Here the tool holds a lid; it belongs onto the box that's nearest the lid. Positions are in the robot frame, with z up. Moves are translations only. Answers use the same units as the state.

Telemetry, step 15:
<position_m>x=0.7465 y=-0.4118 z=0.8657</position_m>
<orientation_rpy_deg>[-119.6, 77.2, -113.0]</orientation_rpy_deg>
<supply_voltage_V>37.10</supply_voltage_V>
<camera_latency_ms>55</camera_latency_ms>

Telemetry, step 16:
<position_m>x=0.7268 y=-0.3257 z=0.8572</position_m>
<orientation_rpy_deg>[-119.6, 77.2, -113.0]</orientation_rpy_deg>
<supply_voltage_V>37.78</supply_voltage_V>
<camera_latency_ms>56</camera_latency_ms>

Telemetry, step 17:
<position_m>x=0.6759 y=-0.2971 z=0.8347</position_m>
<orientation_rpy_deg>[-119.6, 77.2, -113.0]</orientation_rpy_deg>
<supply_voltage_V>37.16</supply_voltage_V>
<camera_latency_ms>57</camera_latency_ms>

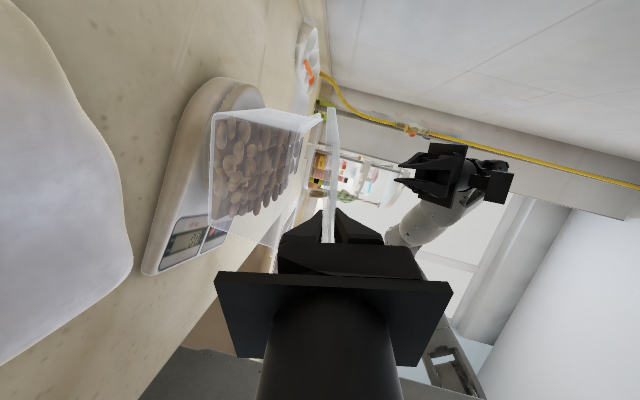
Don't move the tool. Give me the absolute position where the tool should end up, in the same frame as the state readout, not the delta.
x=0.6759 y=-0.2971 z=0.8347
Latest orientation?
[-119.6, 77.2, -113.0]
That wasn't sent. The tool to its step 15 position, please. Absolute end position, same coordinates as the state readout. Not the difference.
x=0.7465 y=-0.4118 z=0.8657
